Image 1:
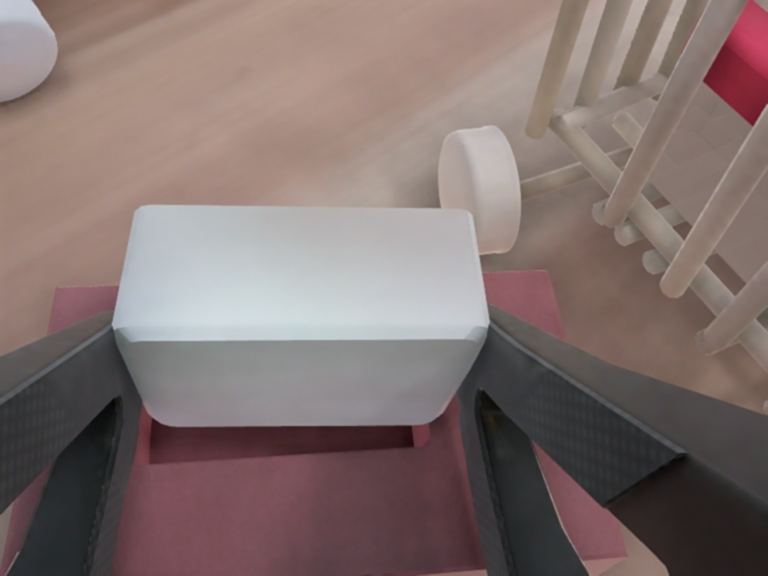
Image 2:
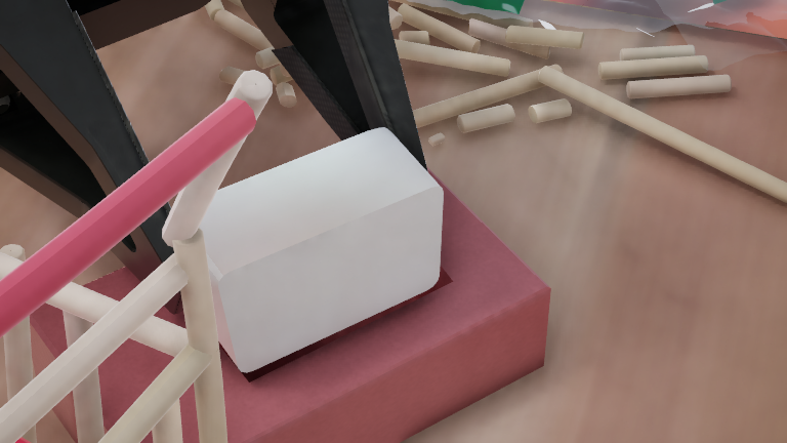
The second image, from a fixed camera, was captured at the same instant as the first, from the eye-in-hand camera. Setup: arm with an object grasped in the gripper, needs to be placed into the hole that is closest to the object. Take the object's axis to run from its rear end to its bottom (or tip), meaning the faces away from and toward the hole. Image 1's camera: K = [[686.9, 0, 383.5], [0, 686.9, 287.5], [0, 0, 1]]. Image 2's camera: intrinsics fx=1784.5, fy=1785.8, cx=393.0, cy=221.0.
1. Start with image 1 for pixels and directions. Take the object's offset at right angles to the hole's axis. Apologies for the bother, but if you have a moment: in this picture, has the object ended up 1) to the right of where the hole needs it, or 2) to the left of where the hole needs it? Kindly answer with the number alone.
1
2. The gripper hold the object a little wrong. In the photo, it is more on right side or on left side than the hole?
Right side
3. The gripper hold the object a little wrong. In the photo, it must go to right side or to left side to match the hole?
Left side
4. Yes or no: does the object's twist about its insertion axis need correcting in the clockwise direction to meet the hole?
No
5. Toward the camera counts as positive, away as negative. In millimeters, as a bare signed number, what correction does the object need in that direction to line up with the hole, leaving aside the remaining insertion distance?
2.0
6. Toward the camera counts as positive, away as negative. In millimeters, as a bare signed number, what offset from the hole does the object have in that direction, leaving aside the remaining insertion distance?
-2.0
